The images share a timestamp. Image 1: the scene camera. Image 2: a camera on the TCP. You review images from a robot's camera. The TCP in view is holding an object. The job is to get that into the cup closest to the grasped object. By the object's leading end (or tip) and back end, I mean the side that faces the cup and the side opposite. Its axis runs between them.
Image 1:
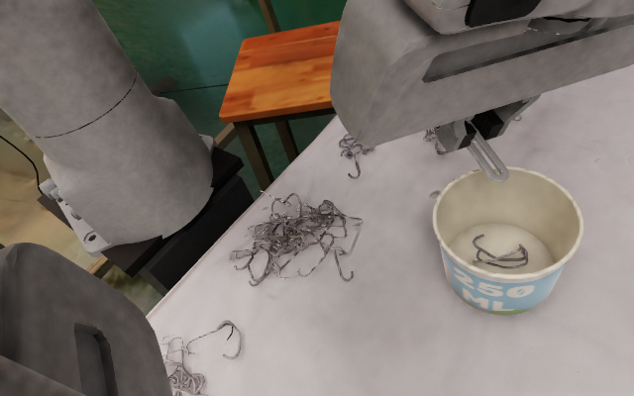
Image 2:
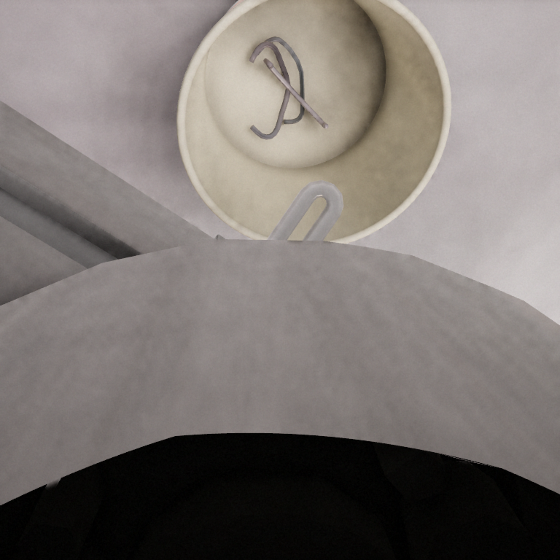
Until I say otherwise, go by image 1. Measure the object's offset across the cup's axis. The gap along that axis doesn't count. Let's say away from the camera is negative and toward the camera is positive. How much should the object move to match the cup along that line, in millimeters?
+23 mm
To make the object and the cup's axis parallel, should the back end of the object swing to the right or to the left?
Left
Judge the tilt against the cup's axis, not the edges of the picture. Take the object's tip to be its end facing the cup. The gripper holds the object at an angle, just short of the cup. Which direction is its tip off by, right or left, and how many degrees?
Left, 19 degrees
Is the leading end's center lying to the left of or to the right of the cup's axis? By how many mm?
21 mm left
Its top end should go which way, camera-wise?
Away from the camera.
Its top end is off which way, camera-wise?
Toward the camera.
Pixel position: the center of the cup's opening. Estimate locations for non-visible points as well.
(504, 216)
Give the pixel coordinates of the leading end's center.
(476, 147)
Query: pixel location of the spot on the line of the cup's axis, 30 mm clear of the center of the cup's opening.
(507, 187)
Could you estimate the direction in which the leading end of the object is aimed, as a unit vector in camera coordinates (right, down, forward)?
[-0.06, 0.51, 0.86]
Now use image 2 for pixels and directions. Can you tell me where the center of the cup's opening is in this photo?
(315, 133)
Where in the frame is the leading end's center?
(276, 264)
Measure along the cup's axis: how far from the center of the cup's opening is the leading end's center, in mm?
42 mm
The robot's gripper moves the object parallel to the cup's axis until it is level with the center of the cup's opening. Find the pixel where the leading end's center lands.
(267, 203)
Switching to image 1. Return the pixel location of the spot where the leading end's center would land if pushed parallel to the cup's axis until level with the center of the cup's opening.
(474, 188)
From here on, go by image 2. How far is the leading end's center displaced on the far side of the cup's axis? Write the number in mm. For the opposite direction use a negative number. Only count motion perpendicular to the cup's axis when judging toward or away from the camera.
+22
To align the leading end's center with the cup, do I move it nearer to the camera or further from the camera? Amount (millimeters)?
22 mm nearer
